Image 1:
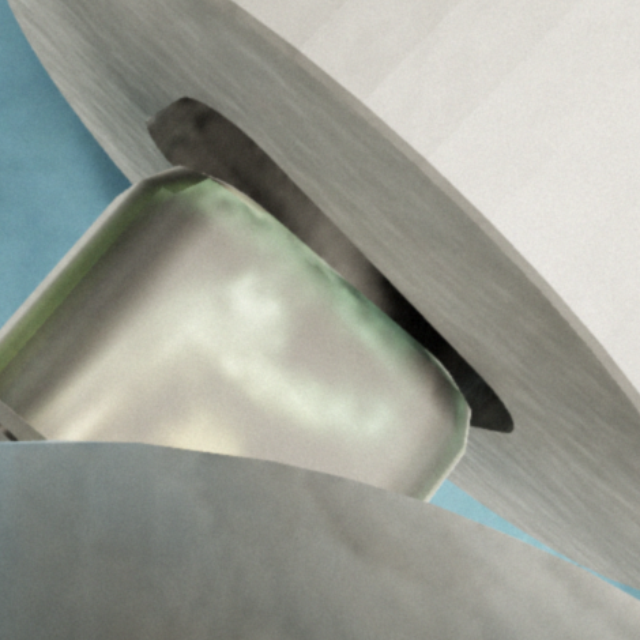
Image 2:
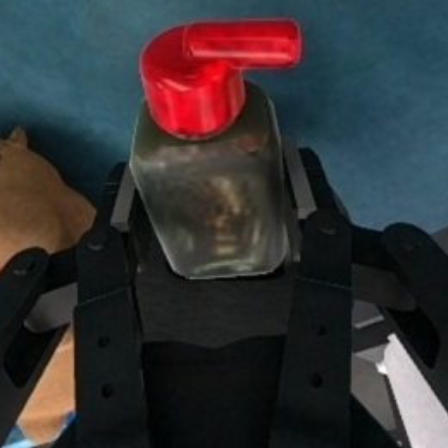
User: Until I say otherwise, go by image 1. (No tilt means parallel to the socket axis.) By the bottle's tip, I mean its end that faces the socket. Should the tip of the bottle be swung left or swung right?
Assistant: It should be swung right.
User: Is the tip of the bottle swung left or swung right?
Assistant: It's swung left.
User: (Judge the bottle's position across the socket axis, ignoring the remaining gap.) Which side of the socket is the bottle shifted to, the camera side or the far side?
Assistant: The camera side, 4 mm.
